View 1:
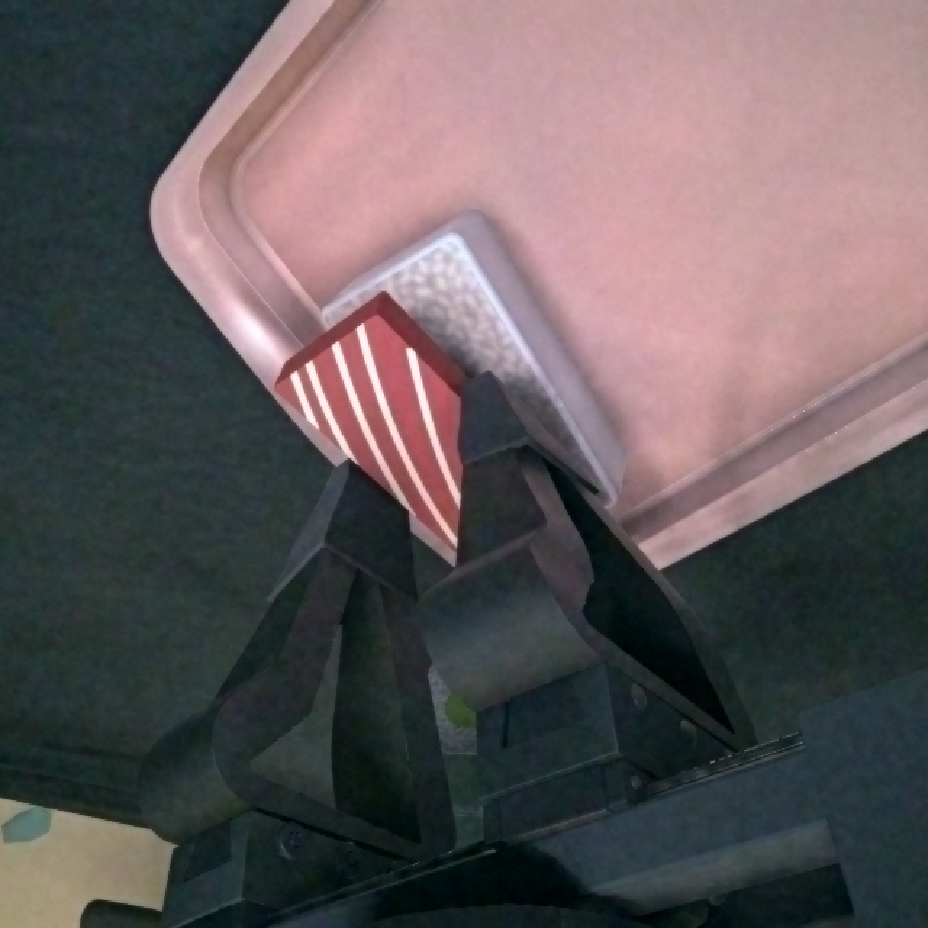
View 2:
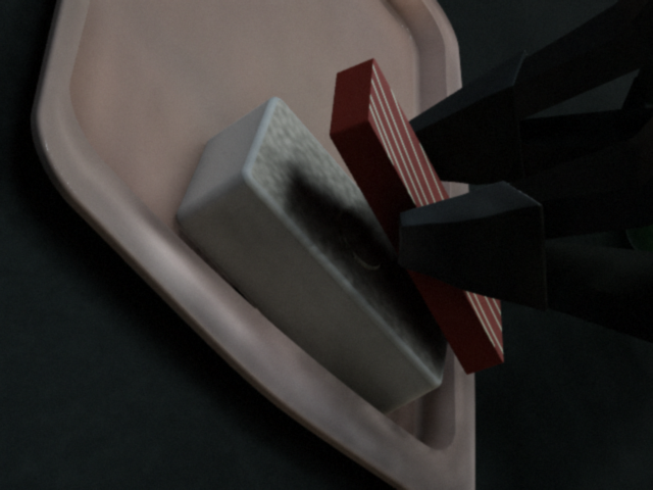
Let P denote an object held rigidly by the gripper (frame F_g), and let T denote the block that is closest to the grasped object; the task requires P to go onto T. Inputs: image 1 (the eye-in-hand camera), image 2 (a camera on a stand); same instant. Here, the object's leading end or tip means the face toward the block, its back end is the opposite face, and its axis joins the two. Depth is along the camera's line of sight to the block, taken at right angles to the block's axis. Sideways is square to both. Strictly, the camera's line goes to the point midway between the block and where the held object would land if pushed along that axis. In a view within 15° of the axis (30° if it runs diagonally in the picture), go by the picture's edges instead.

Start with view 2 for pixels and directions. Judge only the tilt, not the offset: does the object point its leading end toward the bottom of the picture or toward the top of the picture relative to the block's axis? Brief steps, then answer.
Leading end at [402, 226]
10 mm back along its center line: [442, 211]
If it were straight, that would be at [437, 205]
The difference has a component of 8.0 px toward the bottom of the picture
At about 4.45 px/mm, that's 8.0 / 4.45 = 1.8 mm
Its back end leans asin(1.8 / 10) = 10° that way, so its leading end points toward the top of the picture
=> up

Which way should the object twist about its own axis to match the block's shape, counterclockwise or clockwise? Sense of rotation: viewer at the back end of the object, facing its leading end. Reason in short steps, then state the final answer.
Across its leading end, its midline runs from [332, 101] to [466, 338]
Matched to the block, that would run from [333, 93] to [466, 347]
So it's rolled about 6° counterclockwise
=> clockwise

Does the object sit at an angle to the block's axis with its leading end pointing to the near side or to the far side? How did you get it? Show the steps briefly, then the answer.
Leading end at [402, 226]
10 mm back along its center line: [442, 211]
If it were straight, that would be at [437, 205]
The difference has a component of 2.6 px to the far side
At about 1.7 px/mm, that's 2.6 / 1.7 = 1.5 mm
Its back end leans asin(1.5 / 10) = 9° that way, so its leading end points to the near side
=> near side
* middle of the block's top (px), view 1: [469, 411]
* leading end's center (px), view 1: [453, 445]
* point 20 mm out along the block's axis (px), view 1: [445, 455]
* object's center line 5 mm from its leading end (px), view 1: [451, 460]
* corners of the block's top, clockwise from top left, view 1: [315, 315], [452, 232], [620, 505], [483, 559]
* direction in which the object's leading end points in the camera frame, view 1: [0.07, -0.62, 0.78]
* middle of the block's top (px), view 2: [361, 238]
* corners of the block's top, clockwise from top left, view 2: [279, 90], [458, 295], [444, 388], [249, 171]
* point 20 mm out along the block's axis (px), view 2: [430, 196]
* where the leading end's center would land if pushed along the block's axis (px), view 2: [364, 248]
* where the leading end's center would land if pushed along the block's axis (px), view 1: [465, 422]
